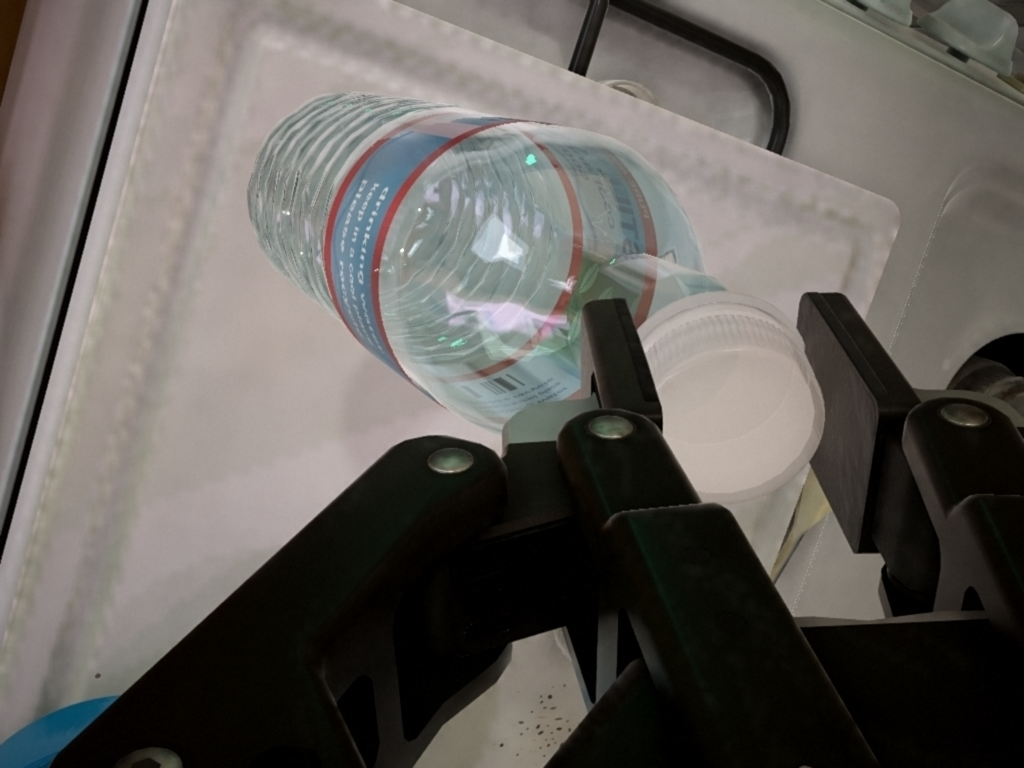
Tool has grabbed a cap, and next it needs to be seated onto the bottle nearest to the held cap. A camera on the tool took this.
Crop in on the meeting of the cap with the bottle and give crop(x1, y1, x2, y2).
crop(390, 120, 830, 560)
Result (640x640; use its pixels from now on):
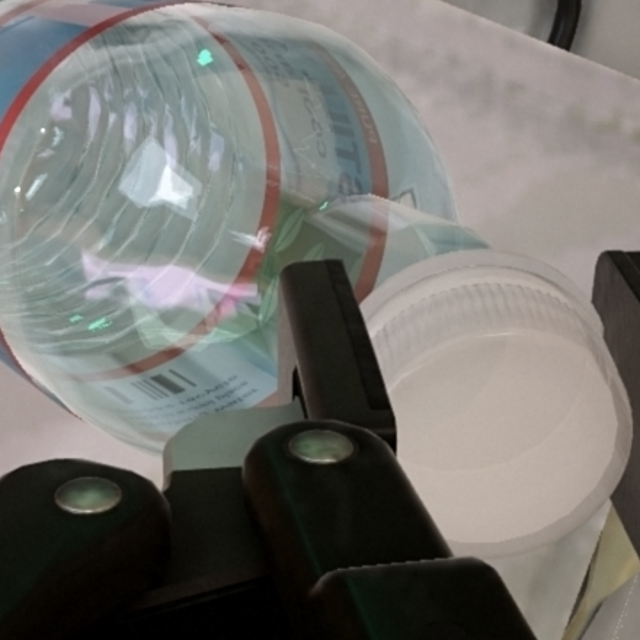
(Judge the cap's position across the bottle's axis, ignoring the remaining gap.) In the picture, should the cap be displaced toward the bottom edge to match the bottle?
No
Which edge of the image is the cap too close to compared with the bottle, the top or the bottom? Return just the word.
bottom
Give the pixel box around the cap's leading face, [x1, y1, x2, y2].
[330, 248, 606, 488]
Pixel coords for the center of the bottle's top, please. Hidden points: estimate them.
(421, 330)
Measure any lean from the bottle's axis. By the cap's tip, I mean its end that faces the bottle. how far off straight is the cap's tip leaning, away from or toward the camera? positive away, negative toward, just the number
+15.1°
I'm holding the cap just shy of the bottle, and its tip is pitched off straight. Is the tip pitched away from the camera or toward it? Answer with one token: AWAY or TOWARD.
AWAY
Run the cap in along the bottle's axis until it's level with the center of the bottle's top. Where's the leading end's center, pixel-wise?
(387, 337)
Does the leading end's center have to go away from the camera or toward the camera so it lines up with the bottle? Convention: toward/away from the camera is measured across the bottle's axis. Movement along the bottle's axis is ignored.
away
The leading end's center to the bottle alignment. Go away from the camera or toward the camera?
away
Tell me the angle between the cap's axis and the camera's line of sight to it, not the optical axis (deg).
31.9
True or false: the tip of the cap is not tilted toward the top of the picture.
False
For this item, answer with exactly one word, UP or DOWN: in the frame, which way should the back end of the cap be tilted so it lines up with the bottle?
UP
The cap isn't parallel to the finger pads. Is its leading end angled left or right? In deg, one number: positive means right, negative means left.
0.5
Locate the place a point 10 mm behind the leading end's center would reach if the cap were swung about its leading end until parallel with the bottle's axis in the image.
(526, 400)
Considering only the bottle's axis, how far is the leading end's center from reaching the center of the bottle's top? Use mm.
15.6 mm
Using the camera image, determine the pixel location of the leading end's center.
(468, 373)
